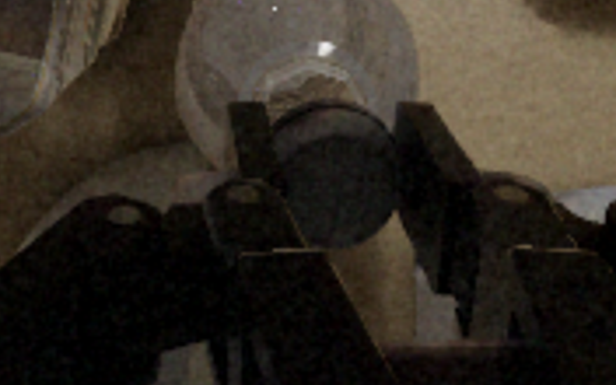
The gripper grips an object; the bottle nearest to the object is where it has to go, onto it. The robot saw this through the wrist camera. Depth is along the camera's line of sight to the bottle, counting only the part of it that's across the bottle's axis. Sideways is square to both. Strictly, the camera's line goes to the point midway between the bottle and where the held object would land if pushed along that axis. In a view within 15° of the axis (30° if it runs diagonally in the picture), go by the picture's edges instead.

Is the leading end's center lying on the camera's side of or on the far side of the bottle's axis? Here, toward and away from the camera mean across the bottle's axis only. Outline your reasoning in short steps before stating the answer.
Leading end at [326, 166], bottle at [311, 120]
Gap along the axis ≈ 5.4 mm
Pushed straight on, it lands at [323, 159]
Its miss has a component of 41.0 px away from the camera
Scale that way ≈ 4.61 px/mm
Offset = 41.0 / 4.61 = 8.9 mm
So: Far side

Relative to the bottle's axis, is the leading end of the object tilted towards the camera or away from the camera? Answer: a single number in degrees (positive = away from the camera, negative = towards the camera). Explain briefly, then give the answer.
Leading end at [326, 166]
10 mm back along its center line: [335, 189]
If it were straight, that would be at [332, 181]
The difference has a component of 9.2 px away from the camera
At about 4.99 px/mm, that's 9.2 / 4.99 = 1.8 mm
Its rear end leans asin(1.8 / 10) = 10° that way, so its leading end points towards the camera
So: -10

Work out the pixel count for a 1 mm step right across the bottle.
4.8

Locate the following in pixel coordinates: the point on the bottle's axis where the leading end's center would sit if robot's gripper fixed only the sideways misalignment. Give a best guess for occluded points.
[313, 126]
